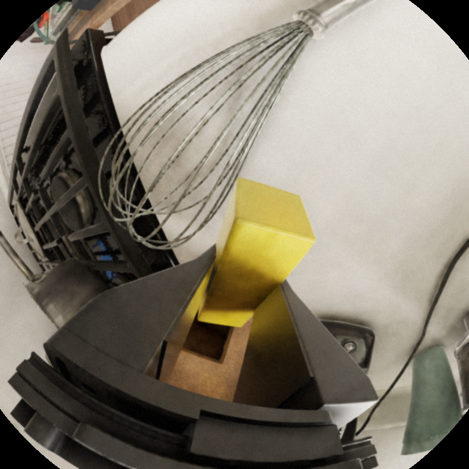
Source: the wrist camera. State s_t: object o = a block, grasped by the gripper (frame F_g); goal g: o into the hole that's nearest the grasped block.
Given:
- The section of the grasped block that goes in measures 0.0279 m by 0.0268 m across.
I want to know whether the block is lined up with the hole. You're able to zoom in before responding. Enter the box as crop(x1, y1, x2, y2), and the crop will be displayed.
crop(110, 110, 400, 400)
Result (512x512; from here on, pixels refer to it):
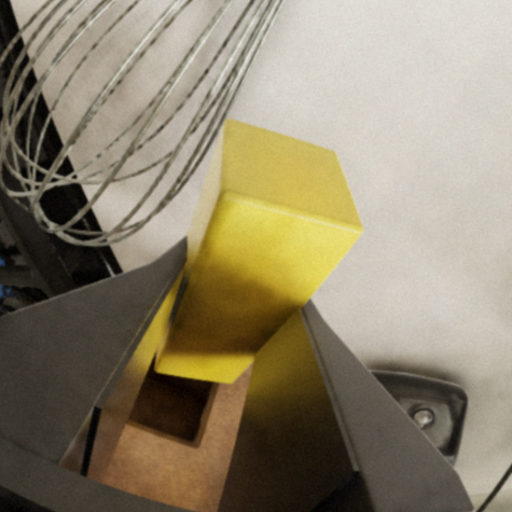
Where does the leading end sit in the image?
(196, 345)
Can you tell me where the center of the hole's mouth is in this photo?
(167, 395)
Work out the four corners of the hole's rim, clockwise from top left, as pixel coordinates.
(143, 352), (215, 377), (194, 442), (114, 413)
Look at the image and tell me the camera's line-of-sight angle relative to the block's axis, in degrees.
28
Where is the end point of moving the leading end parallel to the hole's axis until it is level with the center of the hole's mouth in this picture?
(189, 373)
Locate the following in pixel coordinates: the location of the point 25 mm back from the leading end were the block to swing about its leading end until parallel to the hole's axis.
(206, 303)
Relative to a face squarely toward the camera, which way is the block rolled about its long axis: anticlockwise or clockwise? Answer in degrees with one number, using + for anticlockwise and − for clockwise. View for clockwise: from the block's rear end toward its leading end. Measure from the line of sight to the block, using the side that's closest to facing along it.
22
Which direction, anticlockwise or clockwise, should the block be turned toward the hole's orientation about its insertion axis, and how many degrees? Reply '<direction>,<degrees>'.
clockwise,14
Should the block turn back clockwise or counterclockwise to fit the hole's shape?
clockwise
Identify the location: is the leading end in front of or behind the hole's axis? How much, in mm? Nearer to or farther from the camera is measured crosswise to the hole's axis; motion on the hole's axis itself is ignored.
12 mm behind
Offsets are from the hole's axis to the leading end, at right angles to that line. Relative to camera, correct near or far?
Near
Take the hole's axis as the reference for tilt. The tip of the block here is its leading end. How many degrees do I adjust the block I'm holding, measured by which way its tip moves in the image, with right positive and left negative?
7°
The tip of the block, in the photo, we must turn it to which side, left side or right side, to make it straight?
right
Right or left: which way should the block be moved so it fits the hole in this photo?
left
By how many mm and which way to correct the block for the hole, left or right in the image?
7 mm left
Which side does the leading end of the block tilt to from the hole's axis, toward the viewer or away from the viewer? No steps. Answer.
Away
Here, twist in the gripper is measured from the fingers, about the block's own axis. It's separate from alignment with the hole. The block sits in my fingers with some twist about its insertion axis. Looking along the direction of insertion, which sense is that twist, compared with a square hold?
Counterclockwise
